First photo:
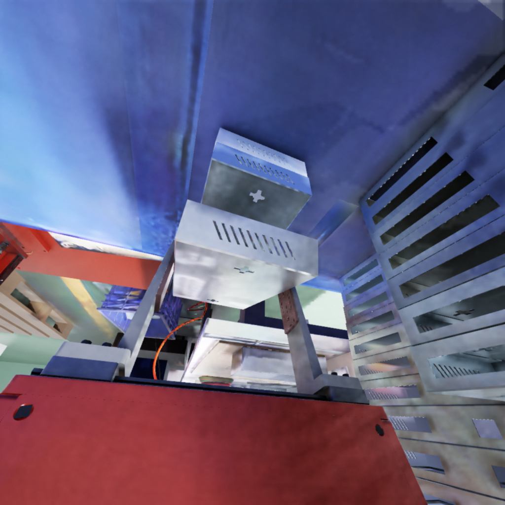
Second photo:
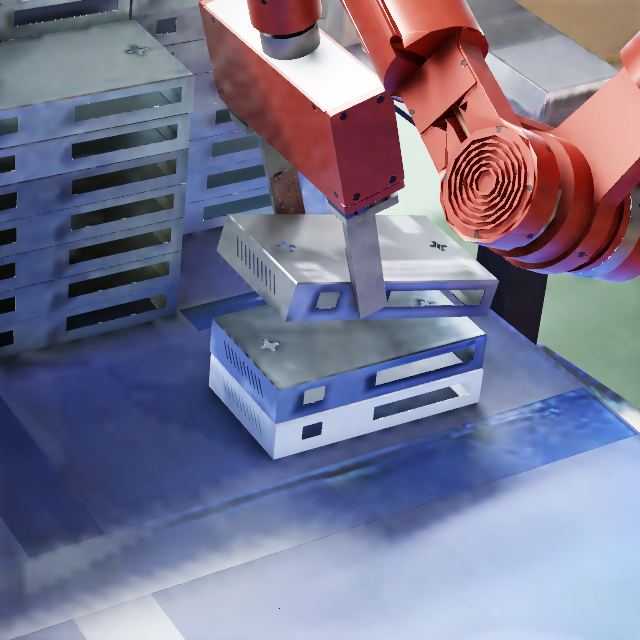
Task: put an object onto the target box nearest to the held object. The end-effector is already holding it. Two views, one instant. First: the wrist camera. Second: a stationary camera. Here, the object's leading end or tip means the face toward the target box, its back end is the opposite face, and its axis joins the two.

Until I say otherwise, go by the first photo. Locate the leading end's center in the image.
x=228, y=261
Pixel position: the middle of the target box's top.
x=235, y=237
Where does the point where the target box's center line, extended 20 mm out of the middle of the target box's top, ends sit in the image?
x=234, y=251
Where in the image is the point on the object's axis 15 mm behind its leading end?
x=225, y=276
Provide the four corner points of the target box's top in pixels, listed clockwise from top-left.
x=210, y=157, x=312, y=195, x=249, y=280, x=185, y=265
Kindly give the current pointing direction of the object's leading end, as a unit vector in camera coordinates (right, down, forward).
[0.13, -0.90, 0.42]
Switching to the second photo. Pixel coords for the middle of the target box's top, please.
x=350, y=325
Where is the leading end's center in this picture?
x=352, y=283
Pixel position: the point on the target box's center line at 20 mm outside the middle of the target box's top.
x=352, y=300
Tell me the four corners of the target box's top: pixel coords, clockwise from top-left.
x=211, y=316, x=416, y=267, x=488, y=334, x=277, y=389
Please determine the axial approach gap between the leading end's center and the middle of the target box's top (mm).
38.3
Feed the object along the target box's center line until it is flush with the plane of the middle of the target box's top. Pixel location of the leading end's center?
x=347, y=331
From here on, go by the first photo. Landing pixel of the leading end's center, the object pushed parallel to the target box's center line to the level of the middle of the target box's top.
x=232, y=233
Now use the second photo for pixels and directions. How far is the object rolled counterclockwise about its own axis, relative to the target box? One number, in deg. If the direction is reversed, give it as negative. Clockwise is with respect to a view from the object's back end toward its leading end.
0
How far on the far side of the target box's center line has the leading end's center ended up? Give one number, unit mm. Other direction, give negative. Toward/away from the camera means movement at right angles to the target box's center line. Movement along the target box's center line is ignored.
-7.5
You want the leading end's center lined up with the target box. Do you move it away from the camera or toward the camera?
Away
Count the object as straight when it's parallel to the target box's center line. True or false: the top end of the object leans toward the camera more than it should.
False
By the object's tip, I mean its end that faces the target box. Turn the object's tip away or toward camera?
away
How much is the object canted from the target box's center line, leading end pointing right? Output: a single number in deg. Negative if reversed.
-11
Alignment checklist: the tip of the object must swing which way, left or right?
right
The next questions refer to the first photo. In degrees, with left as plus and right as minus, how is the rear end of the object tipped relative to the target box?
+3°
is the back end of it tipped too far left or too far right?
left
